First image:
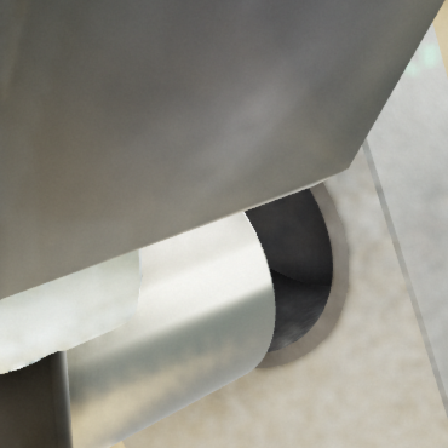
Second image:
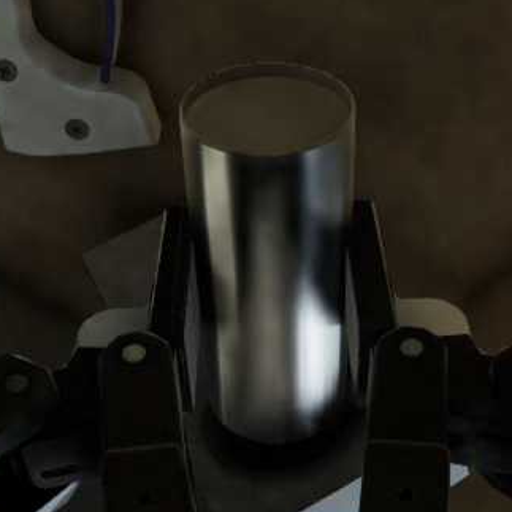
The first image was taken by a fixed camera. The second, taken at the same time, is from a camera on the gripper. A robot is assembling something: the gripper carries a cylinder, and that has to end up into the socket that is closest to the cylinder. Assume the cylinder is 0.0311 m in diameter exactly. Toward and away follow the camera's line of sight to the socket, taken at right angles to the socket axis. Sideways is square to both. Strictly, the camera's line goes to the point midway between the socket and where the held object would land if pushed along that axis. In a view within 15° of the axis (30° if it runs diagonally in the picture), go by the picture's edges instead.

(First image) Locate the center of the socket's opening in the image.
(209, 236)

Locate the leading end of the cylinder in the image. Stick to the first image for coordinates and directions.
(182, 265)

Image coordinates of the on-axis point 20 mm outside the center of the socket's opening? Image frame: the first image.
(97, 302)

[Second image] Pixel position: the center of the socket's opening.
(281, 410)

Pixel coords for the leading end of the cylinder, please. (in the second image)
(277, 390)

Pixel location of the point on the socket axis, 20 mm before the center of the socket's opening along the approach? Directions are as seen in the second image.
(257, 357)

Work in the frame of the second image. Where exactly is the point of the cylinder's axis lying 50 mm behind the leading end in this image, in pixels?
(271, 225)

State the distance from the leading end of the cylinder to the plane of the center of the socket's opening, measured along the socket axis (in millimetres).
5 mm

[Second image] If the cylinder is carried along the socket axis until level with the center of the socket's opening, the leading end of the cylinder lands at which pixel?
(282, 403)

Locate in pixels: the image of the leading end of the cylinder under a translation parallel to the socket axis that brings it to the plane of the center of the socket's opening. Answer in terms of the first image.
(207, 249)

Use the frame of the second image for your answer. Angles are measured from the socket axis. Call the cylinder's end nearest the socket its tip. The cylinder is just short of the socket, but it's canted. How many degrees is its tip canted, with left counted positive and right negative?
+14°

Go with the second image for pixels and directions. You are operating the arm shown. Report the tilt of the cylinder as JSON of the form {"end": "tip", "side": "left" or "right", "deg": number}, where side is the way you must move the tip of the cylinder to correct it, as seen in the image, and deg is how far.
{"end": "tip", "side": "right", "deg": 14}

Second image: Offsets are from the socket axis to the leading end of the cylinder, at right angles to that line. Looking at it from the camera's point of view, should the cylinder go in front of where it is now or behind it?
front

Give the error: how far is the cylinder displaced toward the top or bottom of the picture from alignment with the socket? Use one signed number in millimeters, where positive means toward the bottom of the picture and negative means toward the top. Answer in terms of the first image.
+1 mm
